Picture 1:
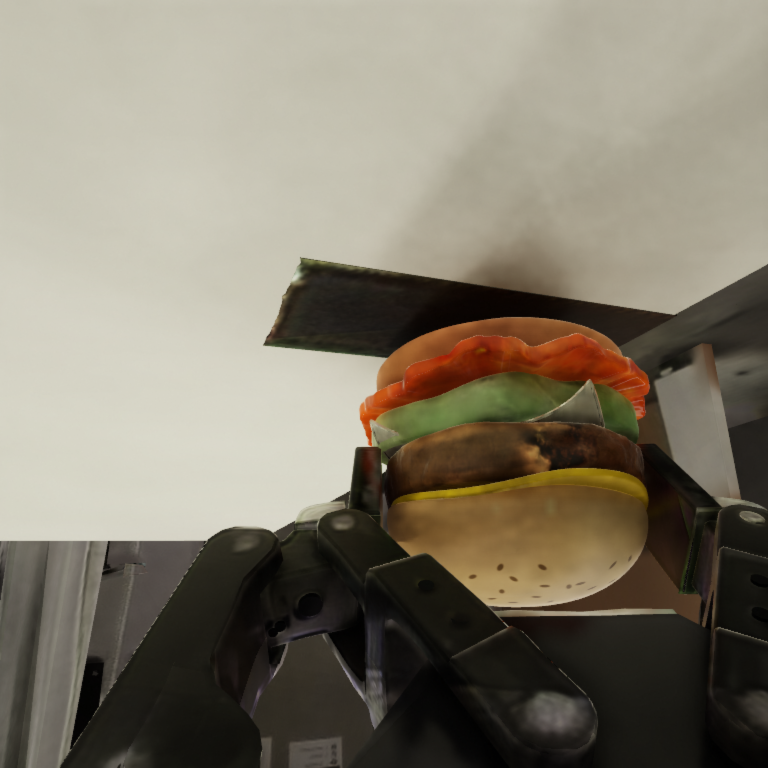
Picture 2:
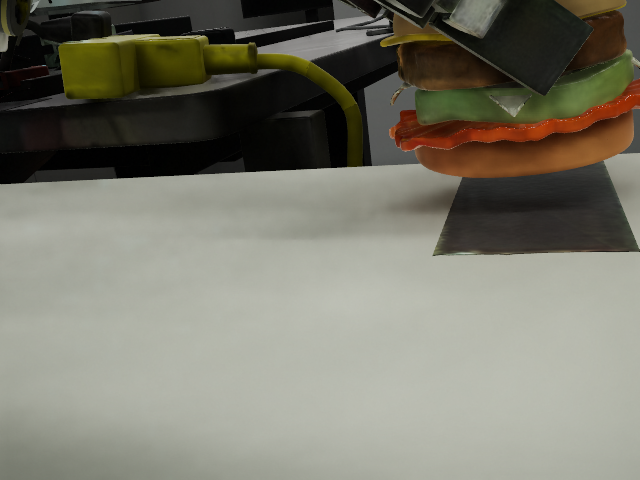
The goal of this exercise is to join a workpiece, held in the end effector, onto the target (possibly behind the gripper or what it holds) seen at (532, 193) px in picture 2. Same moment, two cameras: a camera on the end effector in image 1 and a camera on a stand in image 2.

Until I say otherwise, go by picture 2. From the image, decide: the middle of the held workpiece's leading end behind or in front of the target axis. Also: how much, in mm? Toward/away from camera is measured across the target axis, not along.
5.2 mm behind

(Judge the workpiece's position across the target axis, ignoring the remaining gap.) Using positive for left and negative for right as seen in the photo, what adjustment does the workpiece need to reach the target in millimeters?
-3.3 mm

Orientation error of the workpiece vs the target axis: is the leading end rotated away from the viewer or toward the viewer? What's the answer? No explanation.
Away

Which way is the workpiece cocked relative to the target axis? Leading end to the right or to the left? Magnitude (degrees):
2 deg right

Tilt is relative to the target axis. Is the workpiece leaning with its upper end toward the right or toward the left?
Its upper end is leaning toward the left.

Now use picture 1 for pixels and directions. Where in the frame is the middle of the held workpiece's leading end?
(492, 372)

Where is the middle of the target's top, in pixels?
(466, 330)

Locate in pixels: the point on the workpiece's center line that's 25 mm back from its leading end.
(501, 454)

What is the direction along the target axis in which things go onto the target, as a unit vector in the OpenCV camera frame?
[-0.05, -0.93, 0.35]

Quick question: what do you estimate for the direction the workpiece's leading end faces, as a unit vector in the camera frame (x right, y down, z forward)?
[-0.03, -0.92, 0.40]

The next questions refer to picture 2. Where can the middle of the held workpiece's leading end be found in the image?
(520, 148)

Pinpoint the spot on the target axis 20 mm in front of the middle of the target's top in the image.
(530, 133)

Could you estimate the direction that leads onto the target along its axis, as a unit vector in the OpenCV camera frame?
[0.12, 0.94, 0.30]

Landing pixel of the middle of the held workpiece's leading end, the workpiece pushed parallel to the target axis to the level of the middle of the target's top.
(521, 190)

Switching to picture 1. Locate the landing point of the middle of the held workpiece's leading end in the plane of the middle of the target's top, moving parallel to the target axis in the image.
(487, 328)
